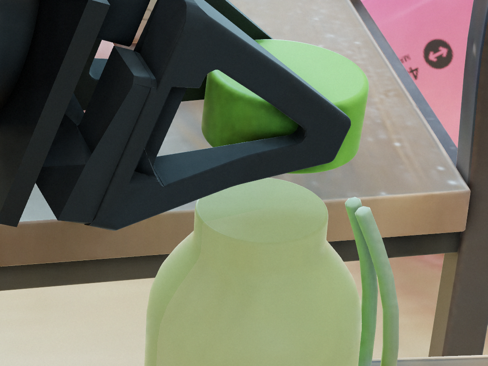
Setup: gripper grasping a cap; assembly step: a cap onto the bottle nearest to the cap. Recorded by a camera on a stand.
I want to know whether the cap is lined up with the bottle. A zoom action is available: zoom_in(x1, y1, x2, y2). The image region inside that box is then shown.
zoom_in(130, 60, 390, 320)
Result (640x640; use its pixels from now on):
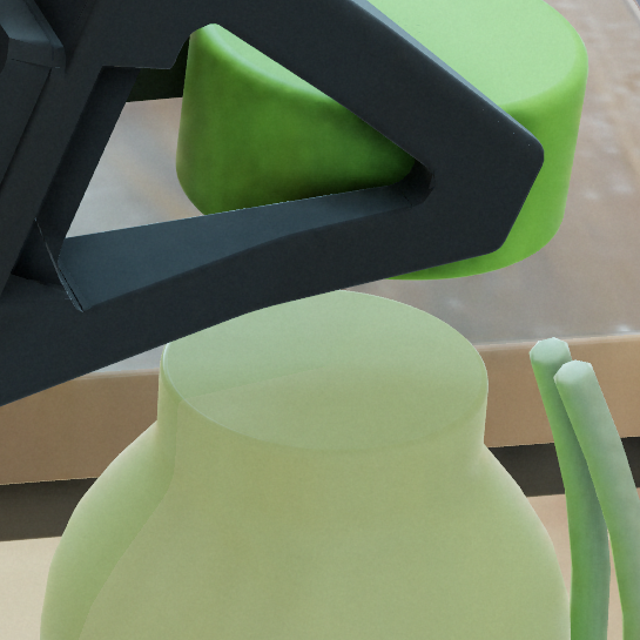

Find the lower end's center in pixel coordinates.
(369, 189)

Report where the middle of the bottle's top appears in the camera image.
(324, 366)

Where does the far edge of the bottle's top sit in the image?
(330, 285)

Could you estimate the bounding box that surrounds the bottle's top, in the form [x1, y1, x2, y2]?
[159, 285, 488, 452]

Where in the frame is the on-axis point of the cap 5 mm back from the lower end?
(374, 152)

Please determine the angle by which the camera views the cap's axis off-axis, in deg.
64

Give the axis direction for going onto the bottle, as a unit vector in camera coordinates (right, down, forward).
[-0.05, 0.87, 0.49]

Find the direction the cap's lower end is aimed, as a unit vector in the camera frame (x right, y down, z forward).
[-0.12, 0.87, 0.47]

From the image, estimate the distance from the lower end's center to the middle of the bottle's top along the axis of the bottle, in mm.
24.2

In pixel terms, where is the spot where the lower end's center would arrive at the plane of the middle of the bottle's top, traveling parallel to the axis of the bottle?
(357, 359)

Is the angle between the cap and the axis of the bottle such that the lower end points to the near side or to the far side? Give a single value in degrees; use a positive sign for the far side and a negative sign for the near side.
-1

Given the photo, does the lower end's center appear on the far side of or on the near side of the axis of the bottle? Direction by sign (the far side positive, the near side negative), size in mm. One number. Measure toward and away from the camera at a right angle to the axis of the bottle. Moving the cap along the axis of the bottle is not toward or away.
2.3

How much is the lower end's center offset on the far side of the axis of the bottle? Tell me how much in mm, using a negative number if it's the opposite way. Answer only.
2.3

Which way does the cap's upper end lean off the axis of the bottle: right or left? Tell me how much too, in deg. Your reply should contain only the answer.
4° right

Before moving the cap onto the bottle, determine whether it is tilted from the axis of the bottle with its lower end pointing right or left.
Left

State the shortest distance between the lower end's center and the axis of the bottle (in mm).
4.7
